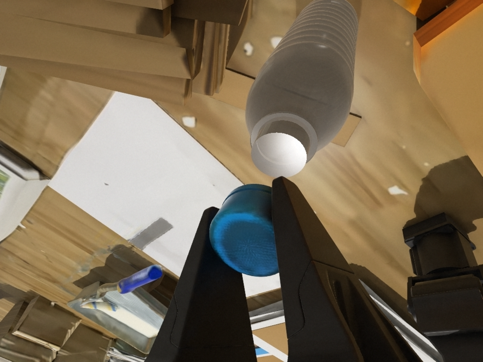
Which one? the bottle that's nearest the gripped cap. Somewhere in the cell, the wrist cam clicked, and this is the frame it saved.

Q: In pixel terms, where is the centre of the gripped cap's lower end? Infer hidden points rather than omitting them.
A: [261, 218]
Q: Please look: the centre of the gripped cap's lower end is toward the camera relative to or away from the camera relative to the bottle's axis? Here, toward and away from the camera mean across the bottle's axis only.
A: away
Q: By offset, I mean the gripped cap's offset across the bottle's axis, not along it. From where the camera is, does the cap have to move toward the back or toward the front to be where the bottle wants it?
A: front
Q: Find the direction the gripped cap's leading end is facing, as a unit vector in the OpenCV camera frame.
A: [0.33, -0.49, 0.81]
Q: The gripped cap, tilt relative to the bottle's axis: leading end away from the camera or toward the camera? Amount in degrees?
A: 9 degrees away
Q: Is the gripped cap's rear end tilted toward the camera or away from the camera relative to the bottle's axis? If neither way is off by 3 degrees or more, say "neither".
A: toward
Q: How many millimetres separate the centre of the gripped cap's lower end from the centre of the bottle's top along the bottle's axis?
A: 36 mm
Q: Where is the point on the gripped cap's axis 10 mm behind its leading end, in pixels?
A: [253, 235]
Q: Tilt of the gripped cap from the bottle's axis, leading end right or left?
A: right
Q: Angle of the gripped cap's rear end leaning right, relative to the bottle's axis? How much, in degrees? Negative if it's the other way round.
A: -7
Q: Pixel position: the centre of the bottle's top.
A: [278, 156]
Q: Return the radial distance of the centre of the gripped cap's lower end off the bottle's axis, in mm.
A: 4
